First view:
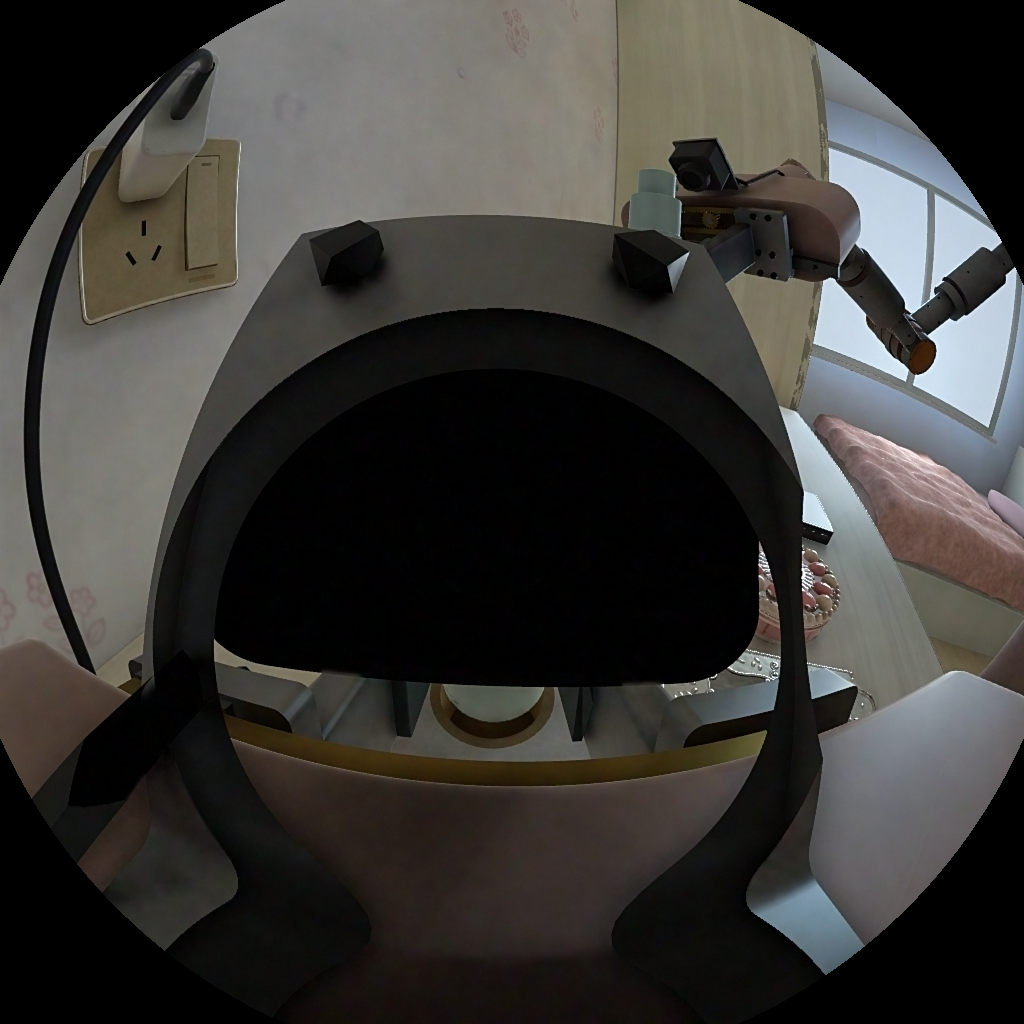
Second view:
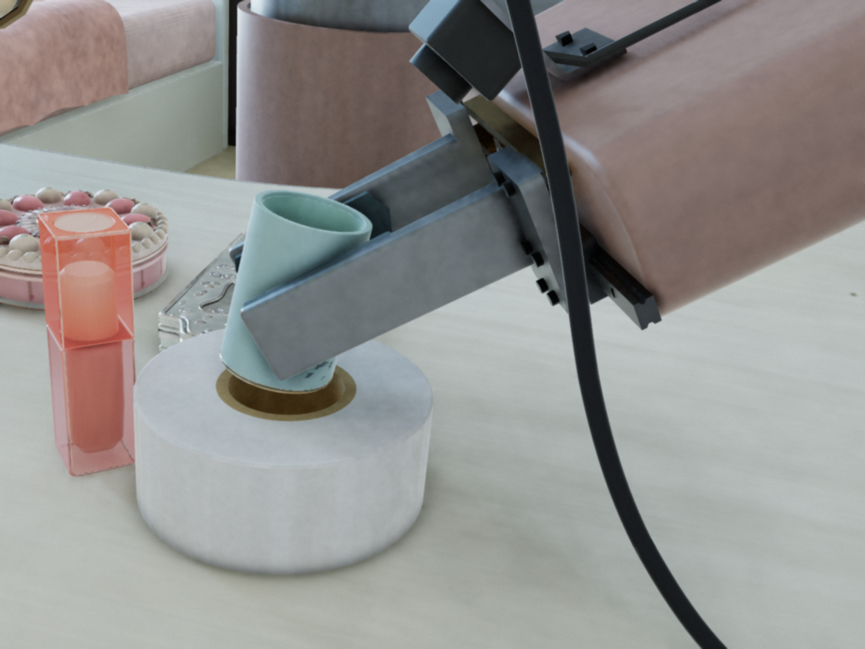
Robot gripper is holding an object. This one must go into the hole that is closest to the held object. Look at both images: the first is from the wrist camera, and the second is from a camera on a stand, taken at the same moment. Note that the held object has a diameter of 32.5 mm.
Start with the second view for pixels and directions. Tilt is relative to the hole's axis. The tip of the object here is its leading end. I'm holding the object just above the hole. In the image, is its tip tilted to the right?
No
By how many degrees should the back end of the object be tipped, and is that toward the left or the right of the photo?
11°, toward the left.
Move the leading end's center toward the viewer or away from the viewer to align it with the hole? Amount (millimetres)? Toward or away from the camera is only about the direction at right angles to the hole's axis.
0.0 mm
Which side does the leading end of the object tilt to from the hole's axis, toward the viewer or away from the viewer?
Toward
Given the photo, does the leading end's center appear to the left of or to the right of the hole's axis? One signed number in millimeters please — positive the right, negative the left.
-3.2
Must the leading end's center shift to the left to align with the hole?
No
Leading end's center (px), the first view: (493, 675)
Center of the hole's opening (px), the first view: (492, 692)
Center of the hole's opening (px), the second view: (286, 385)
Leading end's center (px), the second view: (276, 367)
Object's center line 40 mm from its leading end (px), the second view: (307, 237)
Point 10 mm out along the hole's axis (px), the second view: (287, 354)
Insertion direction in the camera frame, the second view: [-0.09, 0.90, 0.42]
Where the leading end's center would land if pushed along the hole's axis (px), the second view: (275, 385)
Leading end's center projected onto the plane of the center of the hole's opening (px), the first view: (493, 684)
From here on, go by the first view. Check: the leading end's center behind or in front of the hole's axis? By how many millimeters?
Behind, 3.2 mm
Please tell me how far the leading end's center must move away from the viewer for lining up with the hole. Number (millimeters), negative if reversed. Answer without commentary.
-3.2
